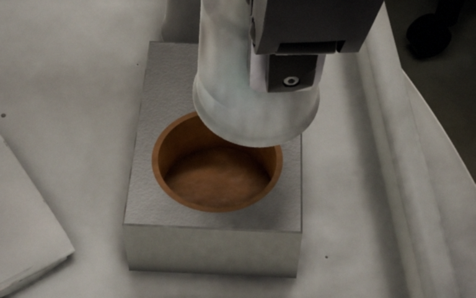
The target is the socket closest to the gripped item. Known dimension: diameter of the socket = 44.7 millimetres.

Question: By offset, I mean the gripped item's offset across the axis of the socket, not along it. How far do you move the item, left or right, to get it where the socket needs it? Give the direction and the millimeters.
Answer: 13 mm left

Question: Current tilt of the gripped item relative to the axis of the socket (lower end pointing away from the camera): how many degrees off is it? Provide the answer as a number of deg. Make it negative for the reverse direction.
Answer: 5

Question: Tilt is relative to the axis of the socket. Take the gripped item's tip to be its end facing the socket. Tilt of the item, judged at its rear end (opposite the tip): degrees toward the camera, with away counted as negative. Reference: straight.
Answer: 5°

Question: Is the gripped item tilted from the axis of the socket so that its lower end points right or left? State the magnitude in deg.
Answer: 2° left

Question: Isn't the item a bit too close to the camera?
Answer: No

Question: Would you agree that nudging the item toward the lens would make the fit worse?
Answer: No
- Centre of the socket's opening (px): [217, 158]
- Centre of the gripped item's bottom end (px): [255, 96]
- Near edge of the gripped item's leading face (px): [255, 148]
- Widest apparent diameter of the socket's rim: 119 px
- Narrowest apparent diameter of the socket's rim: 94 px
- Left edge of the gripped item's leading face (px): [192, 93]
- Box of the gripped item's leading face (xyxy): [192, 47, 318, 148]
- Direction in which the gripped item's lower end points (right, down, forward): [-0.05, 0.55, 0.83]
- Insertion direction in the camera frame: [-0.02, 0.62, 0.79]
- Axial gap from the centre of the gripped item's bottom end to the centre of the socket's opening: 34 mm
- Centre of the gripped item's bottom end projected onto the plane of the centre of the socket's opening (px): [252, 156]
